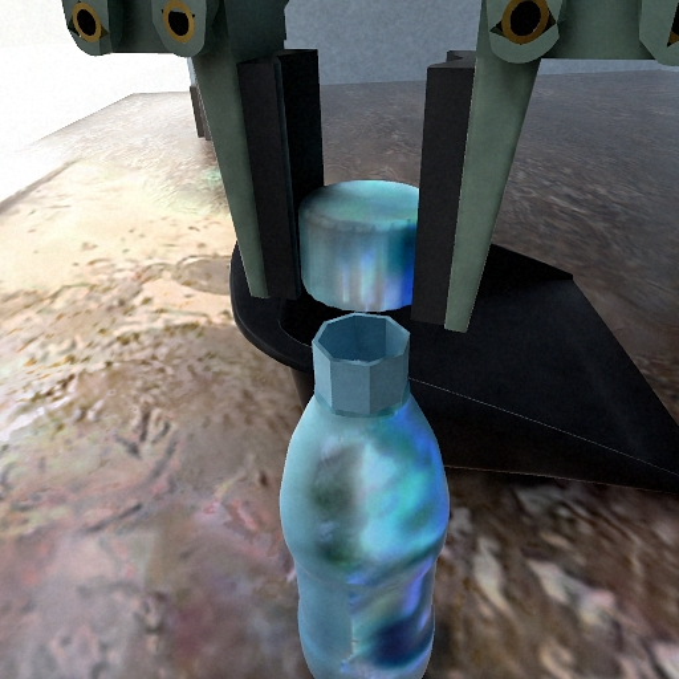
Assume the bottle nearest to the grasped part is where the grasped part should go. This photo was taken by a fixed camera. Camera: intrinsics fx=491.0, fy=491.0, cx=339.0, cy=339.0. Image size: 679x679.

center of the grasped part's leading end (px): (367, 278)
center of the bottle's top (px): (361, 337)
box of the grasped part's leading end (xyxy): [302, 251, 432, 313]
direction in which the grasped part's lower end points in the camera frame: [0.02, 0.82, 0.57]
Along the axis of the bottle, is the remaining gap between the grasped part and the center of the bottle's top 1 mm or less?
no
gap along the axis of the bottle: 19 mm
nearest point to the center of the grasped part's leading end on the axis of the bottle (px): (361, 274)
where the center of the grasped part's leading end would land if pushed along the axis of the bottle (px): (367, 342)
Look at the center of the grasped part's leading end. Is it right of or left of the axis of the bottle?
right
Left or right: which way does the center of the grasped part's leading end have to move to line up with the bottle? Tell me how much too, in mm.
left, 1 mm
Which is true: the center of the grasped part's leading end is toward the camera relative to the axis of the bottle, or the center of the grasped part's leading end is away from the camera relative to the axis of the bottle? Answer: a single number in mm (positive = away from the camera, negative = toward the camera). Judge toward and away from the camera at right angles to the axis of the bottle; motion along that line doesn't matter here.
-2
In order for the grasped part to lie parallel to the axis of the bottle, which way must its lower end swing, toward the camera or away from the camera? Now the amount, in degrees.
toward, 1°
